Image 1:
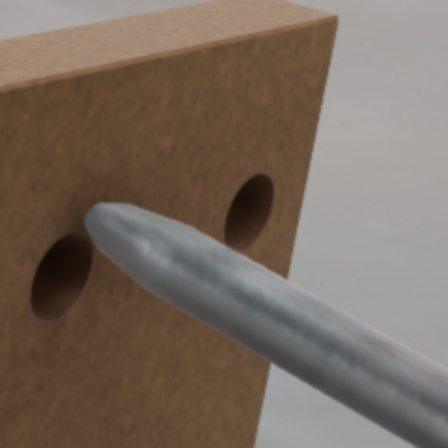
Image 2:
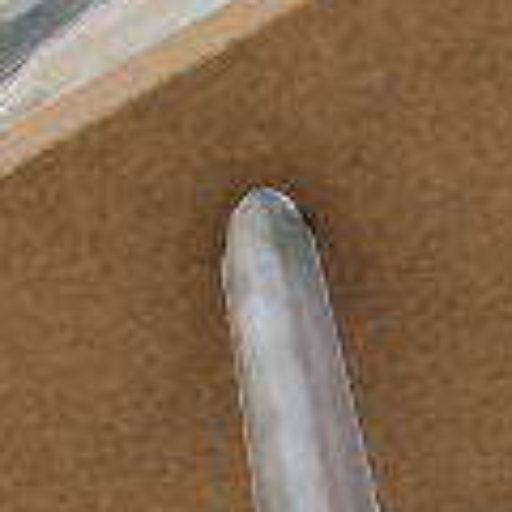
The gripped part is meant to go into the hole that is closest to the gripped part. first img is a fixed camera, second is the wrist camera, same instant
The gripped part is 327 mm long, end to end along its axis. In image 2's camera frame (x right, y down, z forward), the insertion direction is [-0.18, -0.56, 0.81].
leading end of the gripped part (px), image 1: [95, 215]
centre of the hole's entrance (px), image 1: [61, 276]
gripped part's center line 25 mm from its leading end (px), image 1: [226, 289]
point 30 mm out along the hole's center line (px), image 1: [234, 335]
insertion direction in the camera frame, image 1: [-0.86, -0.29, 0.42]
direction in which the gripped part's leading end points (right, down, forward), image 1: [-0.79, -0.46, 0.42]
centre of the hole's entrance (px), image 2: [270, 254]
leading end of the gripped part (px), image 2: [258, 201]
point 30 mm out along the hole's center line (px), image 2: [291, 352]
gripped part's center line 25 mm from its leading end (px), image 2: [279, 305]
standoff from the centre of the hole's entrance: 2 mm
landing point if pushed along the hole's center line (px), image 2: [257, 195]
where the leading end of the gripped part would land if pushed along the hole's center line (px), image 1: [83, 211]

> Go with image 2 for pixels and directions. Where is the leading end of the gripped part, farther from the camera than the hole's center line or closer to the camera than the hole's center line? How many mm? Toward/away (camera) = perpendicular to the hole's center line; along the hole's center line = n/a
10 mm closer

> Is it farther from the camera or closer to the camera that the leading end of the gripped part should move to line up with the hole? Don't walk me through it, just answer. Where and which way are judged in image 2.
farther

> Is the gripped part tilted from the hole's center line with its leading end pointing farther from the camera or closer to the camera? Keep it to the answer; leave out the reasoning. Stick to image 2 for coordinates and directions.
closer

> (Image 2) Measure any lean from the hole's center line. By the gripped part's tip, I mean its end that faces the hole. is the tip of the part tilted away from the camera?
no
